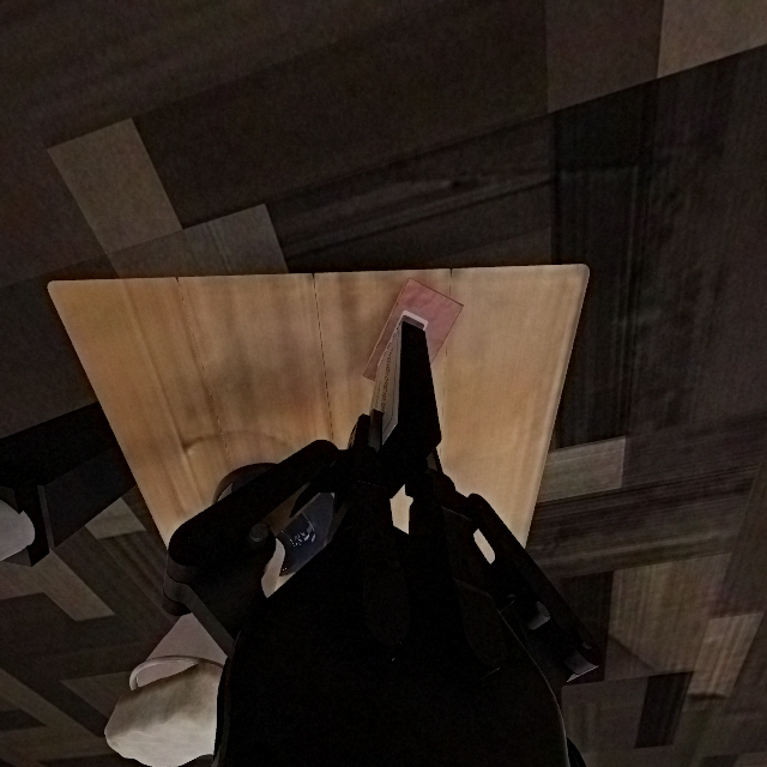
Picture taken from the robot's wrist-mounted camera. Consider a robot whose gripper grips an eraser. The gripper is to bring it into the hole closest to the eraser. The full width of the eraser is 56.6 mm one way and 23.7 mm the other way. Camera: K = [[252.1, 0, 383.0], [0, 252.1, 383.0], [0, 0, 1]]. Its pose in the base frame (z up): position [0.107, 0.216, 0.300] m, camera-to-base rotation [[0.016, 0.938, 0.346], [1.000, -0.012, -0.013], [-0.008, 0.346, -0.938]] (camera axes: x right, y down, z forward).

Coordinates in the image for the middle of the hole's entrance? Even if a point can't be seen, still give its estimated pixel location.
(401, 344)

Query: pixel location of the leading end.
(400, 350)

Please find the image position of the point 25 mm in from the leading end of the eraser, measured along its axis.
(399, 363)

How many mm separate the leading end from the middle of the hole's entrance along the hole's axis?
Hard to tell when looking along the axis: roughly 3 to 31 mm. A side view would settle it.

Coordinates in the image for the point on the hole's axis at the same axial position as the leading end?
(403, 350)

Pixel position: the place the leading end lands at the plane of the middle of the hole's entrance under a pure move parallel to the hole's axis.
(398, 345)

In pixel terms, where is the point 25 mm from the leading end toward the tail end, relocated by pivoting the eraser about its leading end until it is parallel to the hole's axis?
(401, 357)

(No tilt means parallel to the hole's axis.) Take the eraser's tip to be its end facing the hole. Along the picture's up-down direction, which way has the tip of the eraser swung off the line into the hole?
Upward

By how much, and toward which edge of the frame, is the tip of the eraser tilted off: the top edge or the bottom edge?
13° toward the top edge

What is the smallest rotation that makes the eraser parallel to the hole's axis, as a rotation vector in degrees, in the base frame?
[-4, -13, 0]

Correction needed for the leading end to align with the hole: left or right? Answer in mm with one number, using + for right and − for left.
+3

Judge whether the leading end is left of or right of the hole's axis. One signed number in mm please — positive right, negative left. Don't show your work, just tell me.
-3

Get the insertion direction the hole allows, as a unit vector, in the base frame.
[0.00, 0.00, -1.00]

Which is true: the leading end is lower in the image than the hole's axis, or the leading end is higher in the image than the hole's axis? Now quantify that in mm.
0 mm

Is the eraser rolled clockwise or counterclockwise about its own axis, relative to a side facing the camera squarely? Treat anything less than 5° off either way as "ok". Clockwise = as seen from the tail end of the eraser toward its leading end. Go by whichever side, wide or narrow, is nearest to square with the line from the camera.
clockwise

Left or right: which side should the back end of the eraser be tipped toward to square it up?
Right

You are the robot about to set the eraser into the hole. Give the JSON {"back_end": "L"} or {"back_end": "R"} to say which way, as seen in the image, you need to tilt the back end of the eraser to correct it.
{"back_end": "R"}
